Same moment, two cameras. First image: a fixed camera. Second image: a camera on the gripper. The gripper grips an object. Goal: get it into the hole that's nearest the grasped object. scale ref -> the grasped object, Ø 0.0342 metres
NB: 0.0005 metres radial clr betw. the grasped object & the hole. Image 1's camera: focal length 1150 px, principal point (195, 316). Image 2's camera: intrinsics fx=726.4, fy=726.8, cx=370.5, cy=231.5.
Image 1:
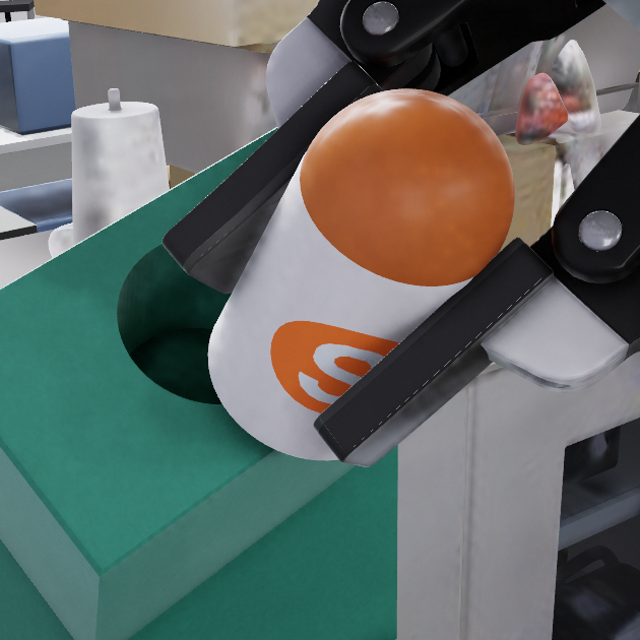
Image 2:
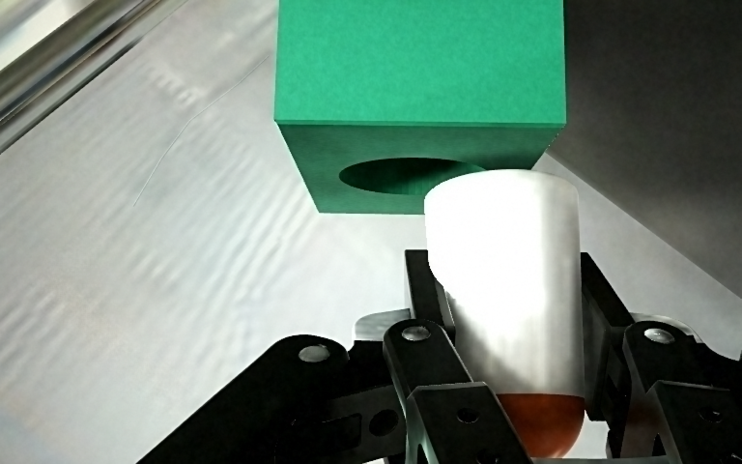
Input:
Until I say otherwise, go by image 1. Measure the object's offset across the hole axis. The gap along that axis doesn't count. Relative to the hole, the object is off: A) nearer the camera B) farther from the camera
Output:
A
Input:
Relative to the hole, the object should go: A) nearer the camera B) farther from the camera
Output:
B
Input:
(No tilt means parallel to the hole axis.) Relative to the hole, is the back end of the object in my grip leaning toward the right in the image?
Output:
Yes
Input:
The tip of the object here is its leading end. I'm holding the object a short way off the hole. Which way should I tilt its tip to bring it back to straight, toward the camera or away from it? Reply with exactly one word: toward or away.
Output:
away
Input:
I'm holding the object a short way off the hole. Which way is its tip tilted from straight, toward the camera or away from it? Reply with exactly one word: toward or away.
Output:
toward
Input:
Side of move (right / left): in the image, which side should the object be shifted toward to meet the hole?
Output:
Left
